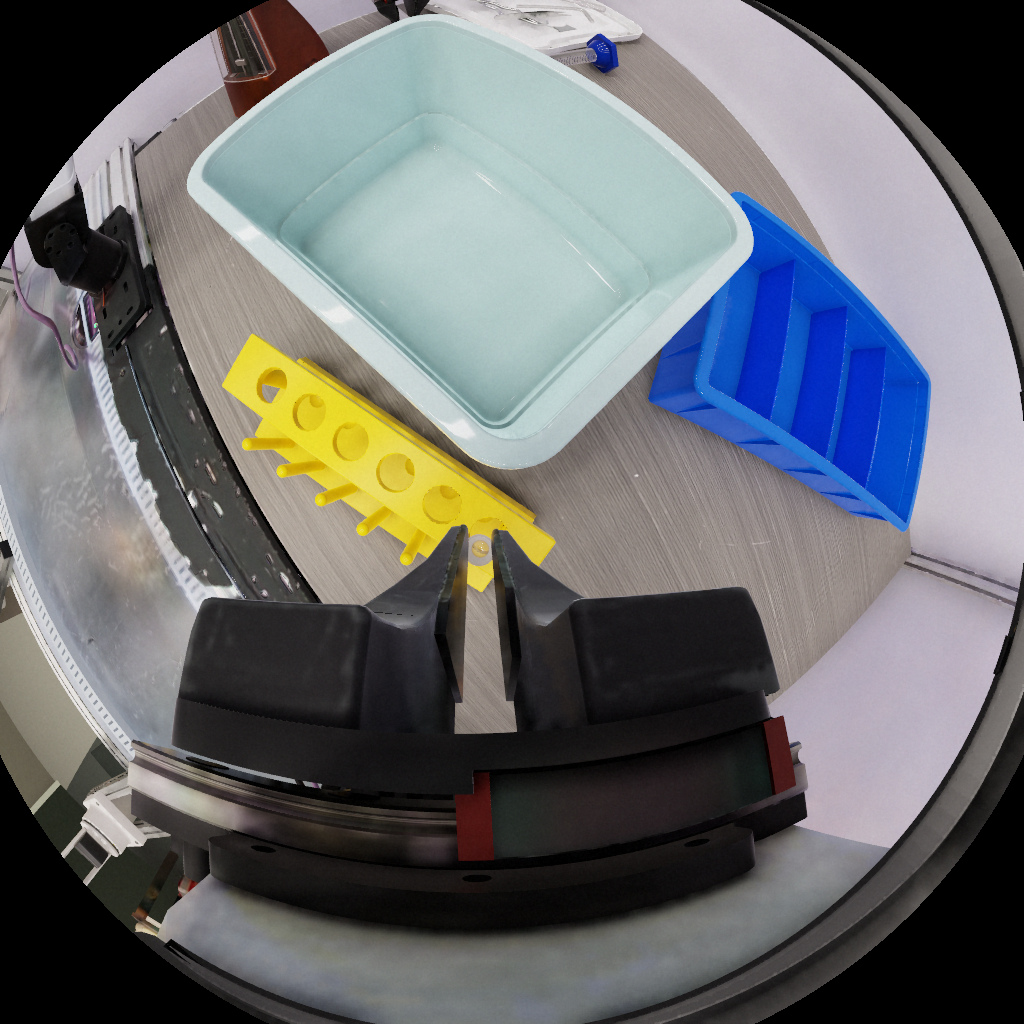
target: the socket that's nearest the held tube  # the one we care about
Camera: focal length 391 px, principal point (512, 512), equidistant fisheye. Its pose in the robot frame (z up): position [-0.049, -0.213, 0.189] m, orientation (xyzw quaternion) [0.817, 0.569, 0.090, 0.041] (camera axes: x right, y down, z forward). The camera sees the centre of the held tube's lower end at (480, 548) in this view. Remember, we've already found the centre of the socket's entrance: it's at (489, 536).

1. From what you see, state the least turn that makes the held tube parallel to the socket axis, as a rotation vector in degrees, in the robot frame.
[4, 14, 0]
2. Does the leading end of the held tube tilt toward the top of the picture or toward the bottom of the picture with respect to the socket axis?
Down
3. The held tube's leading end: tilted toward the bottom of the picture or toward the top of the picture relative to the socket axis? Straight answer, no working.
Down
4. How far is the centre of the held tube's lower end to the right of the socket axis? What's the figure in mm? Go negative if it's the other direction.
-5
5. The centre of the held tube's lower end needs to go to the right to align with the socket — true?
Yes
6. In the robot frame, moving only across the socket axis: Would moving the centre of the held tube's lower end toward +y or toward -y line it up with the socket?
+y
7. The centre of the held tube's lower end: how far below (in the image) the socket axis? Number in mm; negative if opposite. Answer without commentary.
7
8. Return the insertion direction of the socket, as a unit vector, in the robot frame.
[0.00, 0.00, -1.00]
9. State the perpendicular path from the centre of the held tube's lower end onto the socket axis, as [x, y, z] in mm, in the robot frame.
[-4.7, 7.0, 0.0]
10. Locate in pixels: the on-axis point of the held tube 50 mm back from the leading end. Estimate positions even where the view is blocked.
(479, 549)
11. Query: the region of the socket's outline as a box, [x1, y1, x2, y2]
[469, 517, 508, 554]
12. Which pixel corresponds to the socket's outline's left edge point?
(469, 536)
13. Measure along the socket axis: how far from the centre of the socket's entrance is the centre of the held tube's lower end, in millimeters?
Hard to tell from nearly end-on: roughly 0 to 14 mm. A look from the side would settle it.
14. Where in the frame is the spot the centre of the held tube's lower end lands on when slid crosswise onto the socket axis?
(489, 536)
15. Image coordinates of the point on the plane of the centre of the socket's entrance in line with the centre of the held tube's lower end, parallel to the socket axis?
(480, 547)
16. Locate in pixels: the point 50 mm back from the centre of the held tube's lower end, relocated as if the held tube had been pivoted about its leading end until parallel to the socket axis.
(483, 578)
